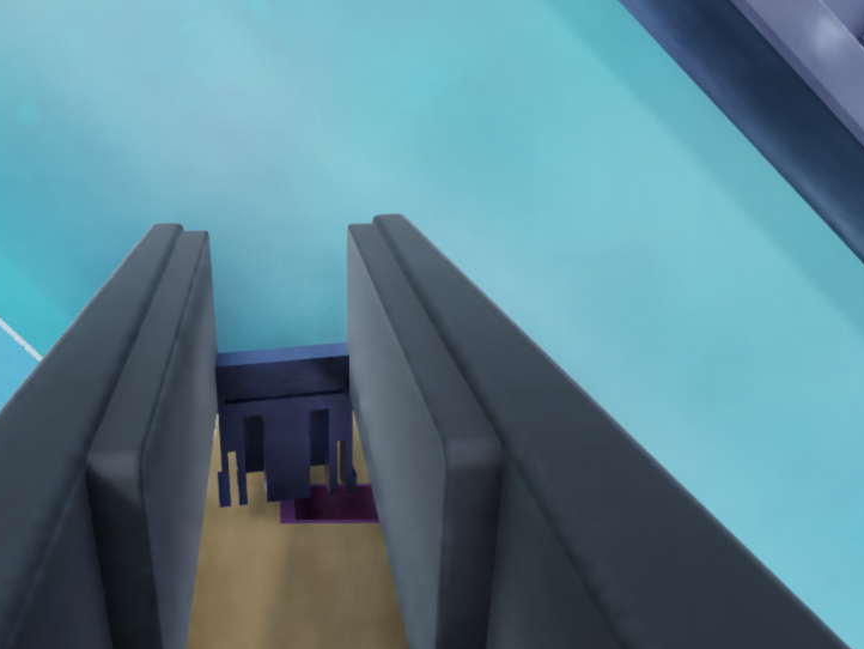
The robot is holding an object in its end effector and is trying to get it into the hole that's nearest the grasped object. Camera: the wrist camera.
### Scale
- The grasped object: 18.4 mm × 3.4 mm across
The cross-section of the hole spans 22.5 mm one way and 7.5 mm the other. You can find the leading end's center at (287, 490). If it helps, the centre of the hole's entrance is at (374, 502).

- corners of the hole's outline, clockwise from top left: (294, 486), (446, 485), (462, 519), (295, 520)
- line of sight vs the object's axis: 49 degrees
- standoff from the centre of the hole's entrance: 4.1 mm
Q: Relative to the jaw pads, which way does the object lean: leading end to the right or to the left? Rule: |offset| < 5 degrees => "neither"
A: neither
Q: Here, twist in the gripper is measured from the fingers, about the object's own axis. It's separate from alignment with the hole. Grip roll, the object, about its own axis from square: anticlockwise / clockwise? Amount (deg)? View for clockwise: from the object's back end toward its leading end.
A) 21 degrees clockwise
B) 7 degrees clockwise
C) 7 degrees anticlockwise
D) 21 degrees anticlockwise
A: C
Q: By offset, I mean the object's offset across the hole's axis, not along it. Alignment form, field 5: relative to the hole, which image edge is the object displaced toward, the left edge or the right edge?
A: Left edge
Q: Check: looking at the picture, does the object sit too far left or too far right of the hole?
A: Too far left
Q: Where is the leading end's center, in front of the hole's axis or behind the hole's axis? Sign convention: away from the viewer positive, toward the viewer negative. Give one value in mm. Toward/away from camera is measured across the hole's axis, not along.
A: -4.4
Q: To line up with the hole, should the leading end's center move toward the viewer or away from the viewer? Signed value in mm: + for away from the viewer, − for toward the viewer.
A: 4.4
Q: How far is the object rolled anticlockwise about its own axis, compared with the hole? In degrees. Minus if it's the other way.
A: 8
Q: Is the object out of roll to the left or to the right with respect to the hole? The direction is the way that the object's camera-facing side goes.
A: right
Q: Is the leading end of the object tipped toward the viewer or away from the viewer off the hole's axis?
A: away
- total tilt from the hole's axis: 7 degrees
